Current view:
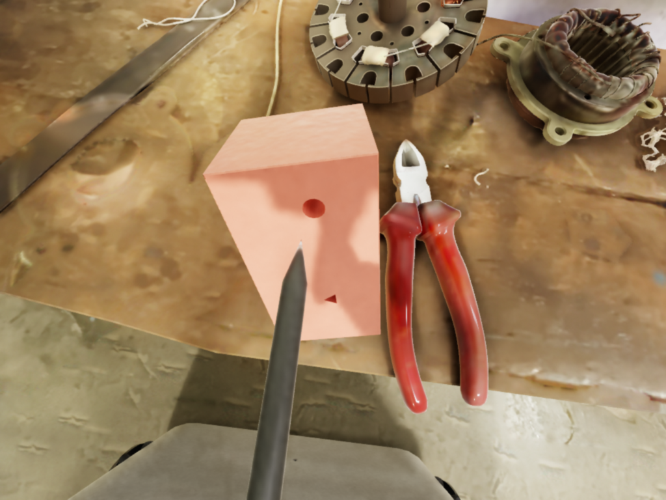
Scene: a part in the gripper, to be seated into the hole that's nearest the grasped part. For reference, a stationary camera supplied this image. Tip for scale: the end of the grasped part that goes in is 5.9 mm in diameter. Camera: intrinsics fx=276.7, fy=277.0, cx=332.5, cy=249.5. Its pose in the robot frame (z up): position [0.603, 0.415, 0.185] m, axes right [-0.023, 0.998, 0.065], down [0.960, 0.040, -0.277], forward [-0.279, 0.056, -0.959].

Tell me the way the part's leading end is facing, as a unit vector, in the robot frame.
[-0.98, 0.06, -0.18]
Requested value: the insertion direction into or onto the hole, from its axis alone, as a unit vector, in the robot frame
[-0.85, 0.00, -0.52]
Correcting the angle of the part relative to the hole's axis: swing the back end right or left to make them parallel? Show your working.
Leading end at (301, 239)
30 mm back along its center line: (283, 365)
If it were straight, that would be at (289, 349)
The difference has a component of 6.0 px left
At about 5.28 px/mm, that's 6.0 / 5.28 = 1.1 mm
Its back end leans asin(1.1 / 30) = 2° that way, so its leading end points right
Answer: Right
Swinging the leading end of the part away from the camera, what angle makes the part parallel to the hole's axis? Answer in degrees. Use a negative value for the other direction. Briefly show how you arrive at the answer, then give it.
If it were straight, the part would be seen about 40° from end-on
It's seen about 62° from end-on
Its back end leans 62 - 40 = 22° farther from the camera, so its leading end points closer to the camera
Answer: 22
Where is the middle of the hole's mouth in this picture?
(313, 208)
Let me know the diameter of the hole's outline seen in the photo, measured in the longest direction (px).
23 px
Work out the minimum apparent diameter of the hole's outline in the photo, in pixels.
19 px
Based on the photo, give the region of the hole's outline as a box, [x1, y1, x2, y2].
[302, 199, 325, 218]
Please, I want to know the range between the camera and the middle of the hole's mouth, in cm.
8.4 cm
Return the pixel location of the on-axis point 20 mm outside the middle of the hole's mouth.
(310, 254)
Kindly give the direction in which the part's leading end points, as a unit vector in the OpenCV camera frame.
[0.07, -0.89, 0.45]
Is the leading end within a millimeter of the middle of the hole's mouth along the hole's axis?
No
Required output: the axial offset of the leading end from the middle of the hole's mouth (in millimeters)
15.5 mm
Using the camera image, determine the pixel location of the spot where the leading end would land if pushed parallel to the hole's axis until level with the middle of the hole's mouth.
(304, 205)
